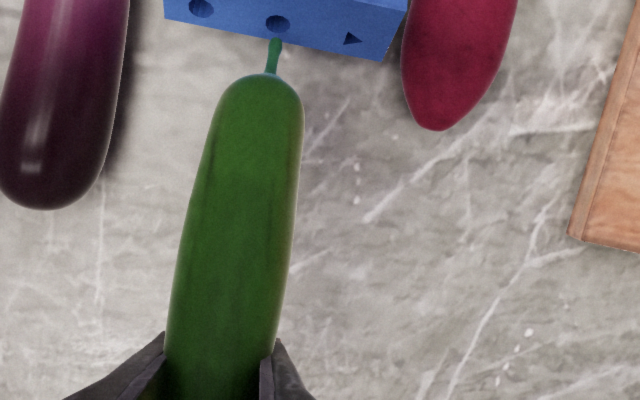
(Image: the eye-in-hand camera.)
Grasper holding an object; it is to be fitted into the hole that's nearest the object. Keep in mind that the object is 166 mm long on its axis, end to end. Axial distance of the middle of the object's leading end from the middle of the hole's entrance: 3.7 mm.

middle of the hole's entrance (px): (277, 24)
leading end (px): (276, 42)
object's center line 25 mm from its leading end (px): (267, 89)
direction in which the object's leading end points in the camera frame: [0.06, -0.78, 0.62]
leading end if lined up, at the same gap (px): (276, 33)
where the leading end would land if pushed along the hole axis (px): (277, 33)
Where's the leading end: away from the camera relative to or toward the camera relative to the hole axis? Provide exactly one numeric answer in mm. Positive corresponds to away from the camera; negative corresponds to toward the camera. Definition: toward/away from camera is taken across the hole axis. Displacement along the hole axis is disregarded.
5
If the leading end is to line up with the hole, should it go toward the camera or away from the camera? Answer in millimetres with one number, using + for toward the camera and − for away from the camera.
5
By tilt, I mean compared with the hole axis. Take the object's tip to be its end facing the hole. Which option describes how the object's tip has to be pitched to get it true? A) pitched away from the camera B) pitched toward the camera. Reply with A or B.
B
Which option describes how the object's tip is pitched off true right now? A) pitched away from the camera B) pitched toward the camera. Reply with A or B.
A
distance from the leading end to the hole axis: 5 mm
